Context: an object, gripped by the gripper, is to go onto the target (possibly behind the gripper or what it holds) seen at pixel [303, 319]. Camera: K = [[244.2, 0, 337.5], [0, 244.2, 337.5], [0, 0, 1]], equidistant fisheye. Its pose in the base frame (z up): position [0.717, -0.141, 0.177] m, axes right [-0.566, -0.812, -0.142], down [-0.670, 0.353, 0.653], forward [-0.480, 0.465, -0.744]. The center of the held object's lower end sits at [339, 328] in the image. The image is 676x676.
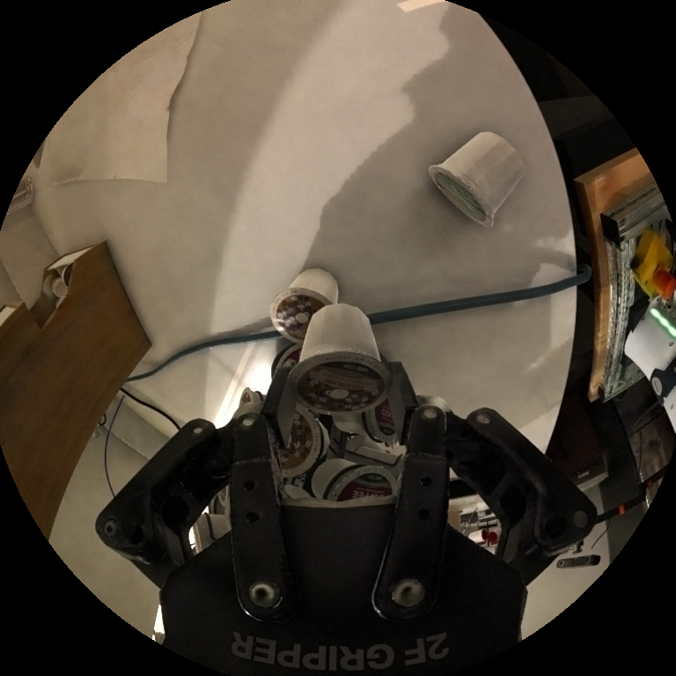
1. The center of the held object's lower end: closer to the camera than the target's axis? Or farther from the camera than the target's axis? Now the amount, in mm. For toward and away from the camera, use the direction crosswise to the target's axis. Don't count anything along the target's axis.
closer, 17.4 mm
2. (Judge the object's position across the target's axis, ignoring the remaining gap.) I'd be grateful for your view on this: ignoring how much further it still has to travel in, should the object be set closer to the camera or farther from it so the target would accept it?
farther
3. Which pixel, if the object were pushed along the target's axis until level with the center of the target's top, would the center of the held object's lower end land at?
[343, 311]
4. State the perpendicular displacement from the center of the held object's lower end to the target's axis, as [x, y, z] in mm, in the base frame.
[8.0, 28.5, 0.0]
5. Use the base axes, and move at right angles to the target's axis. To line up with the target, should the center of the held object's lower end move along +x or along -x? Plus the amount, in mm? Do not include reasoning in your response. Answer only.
+x, 8.0 mm
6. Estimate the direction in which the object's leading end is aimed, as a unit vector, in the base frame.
[0.10, 0.11, -0.99]
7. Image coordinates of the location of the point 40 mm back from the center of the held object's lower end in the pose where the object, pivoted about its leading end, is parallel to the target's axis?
[327, 379]
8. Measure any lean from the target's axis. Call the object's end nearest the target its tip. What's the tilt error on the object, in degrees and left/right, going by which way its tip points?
8° left
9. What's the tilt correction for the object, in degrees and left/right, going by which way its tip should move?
8° right
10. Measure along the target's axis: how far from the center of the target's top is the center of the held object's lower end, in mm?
17.4 mm
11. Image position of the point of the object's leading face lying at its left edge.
[309, 321]
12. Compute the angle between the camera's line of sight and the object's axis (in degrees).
40°
